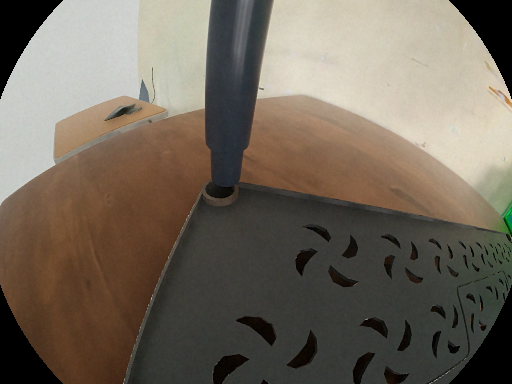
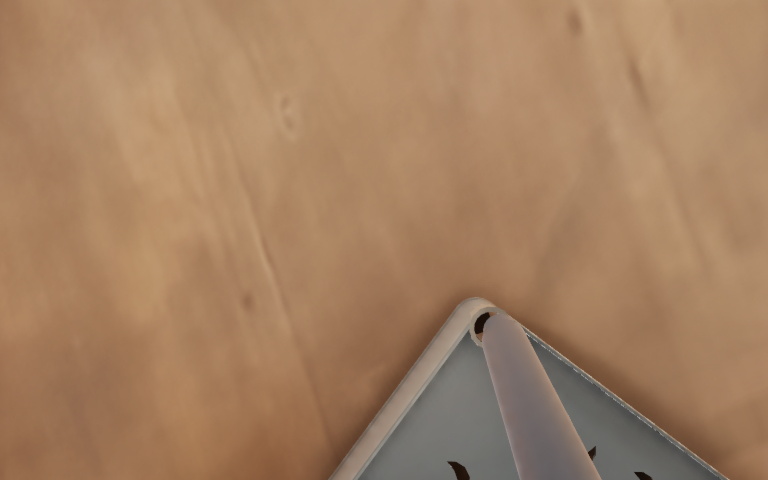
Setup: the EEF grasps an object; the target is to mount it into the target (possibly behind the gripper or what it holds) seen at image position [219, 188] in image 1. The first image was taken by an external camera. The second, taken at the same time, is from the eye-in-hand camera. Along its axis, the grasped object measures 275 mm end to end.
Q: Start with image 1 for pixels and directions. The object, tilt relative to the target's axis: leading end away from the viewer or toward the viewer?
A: away
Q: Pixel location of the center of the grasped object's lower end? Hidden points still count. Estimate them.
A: (225, 175)
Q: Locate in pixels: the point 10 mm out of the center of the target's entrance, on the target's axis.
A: (219, 169)
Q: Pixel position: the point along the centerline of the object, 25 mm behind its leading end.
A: (228, 123)
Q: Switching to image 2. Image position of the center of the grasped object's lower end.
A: (500, 330)
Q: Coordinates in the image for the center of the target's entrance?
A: (491, 328)
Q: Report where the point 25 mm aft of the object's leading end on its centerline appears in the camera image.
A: (506, 345)
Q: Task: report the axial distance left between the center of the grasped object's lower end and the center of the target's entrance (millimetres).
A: 6.4 mm
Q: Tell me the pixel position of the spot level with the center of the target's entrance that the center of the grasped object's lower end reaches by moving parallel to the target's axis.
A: (497, 329)
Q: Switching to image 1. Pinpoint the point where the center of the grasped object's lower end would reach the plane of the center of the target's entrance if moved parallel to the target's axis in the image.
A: (225, 187)
